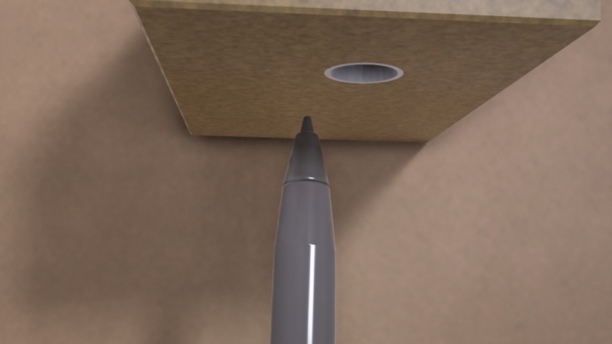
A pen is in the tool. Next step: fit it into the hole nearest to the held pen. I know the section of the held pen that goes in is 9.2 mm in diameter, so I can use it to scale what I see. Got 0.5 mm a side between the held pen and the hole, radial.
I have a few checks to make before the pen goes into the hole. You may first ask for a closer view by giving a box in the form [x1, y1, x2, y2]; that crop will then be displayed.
[140, 34, 450, 344]
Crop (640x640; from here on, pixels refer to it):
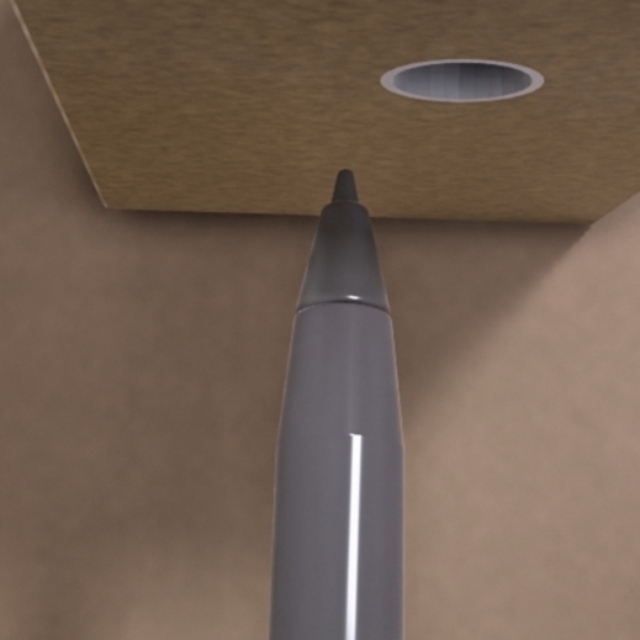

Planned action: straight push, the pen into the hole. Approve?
Not yet. Tilt the pen's tail end 13° farther from the camera, pivoting on its leading end. Move the pen 8.6 mm right and 5.0 mm closer to the camera. Then guide it straight in.

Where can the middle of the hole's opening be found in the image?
(461, 81)

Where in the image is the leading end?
(345, 168)

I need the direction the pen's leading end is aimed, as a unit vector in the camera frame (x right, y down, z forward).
[0.02, -0.94, 0.34]

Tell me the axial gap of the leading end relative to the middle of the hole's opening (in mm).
5.6 mm

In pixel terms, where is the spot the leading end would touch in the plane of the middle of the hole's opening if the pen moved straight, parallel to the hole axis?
(347, 97)
